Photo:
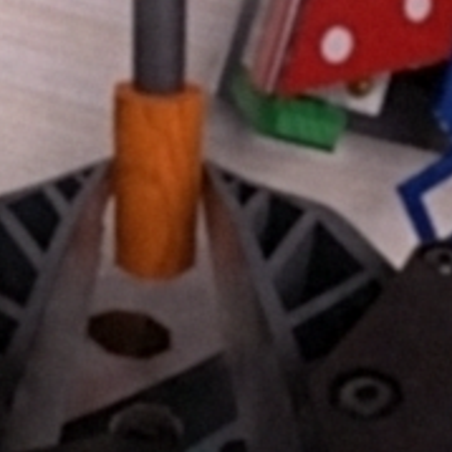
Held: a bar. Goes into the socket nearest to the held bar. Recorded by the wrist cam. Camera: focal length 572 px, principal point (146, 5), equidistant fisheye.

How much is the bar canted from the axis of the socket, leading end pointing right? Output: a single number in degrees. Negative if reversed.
10
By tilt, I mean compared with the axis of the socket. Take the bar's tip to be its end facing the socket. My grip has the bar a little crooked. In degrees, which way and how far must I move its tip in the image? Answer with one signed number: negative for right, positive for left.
10°
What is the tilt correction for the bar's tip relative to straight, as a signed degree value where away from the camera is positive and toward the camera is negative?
-7°
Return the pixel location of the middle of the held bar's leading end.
(155, 258)
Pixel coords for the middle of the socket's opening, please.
(129, 333)
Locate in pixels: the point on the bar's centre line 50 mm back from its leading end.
(159, 31)
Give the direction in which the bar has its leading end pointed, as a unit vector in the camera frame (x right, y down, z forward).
[-0.01, 0.99, 0.16]
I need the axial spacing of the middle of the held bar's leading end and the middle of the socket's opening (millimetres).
19 mm
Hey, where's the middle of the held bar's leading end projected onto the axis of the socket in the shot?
(146, 262)
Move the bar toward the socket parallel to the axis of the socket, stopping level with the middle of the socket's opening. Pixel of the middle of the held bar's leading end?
(138, 328)
